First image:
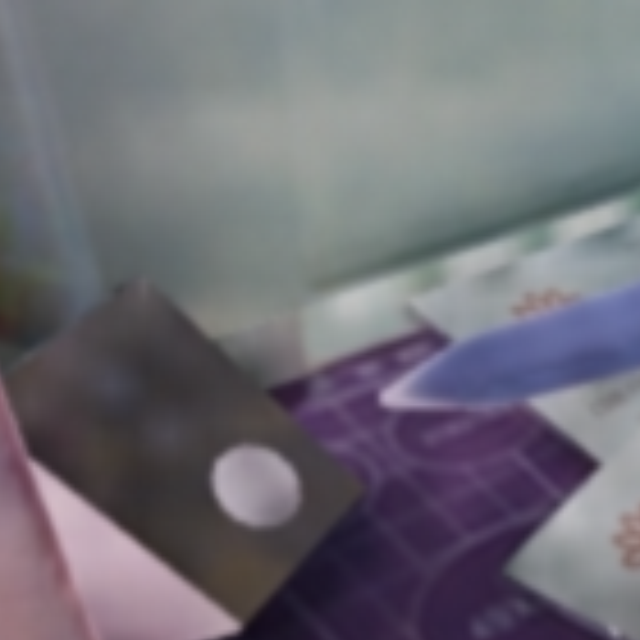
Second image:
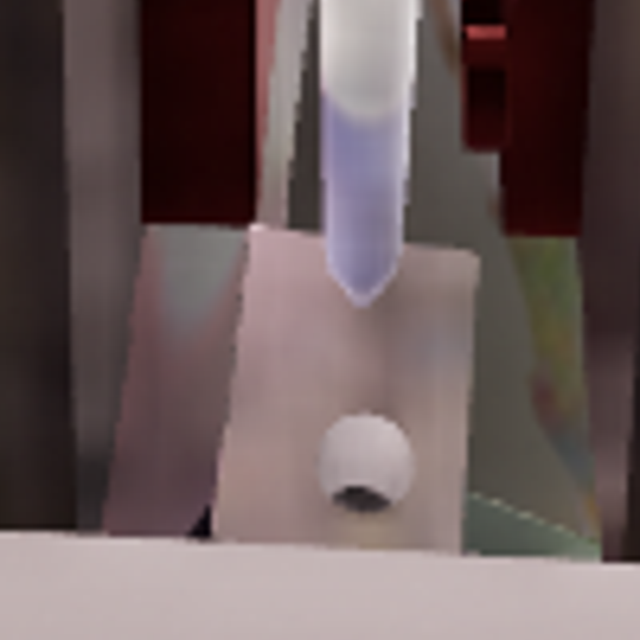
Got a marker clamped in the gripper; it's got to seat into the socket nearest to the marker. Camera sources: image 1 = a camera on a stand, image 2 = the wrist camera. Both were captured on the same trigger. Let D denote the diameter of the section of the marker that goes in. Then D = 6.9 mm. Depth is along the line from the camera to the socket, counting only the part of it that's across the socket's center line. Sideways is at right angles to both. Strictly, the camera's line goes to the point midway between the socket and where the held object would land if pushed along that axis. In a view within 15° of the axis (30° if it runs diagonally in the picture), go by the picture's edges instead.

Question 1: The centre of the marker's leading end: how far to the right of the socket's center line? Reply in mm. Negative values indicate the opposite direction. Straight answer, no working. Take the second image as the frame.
-1.7
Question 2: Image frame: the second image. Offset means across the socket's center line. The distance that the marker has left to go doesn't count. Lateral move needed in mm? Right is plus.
1.7 mm
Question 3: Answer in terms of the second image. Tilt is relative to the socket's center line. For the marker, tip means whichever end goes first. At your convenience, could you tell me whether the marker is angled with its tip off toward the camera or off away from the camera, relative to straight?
Away
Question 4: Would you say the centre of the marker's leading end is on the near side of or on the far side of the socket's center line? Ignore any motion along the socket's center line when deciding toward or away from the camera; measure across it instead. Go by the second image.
Far side
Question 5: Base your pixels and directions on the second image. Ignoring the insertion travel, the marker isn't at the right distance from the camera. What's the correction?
Bring it closer to the camera.
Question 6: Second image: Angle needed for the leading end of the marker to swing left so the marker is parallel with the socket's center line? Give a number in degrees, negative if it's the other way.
1
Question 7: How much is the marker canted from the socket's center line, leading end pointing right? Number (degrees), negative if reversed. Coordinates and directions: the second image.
1
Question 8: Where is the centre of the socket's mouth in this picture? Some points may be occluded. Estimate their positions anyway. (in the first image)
[258, 486]
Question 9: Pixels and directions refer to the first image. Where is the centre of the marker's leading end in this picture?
[386, 399]
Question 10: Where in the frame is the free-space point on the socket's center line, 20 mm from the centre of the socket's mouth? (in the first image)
[342, 446]
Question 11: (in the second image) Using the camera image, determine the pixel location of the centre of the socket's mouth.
[364, 463]
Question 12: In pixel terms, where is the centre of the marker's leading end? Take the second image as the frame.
[361, 299]
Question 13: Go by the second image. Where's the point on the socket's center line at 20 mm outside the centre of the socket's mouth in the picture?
[371, 390]
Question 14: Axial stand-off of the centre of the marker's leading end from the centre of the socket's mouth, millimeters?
34.9 mm
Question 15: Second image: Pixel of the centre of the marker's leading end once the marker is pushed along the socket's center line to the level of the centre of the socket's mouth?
[350, 433]
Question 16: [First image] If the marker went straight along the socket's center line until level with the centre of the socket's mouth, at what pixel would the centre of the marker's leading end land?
[229, 478]
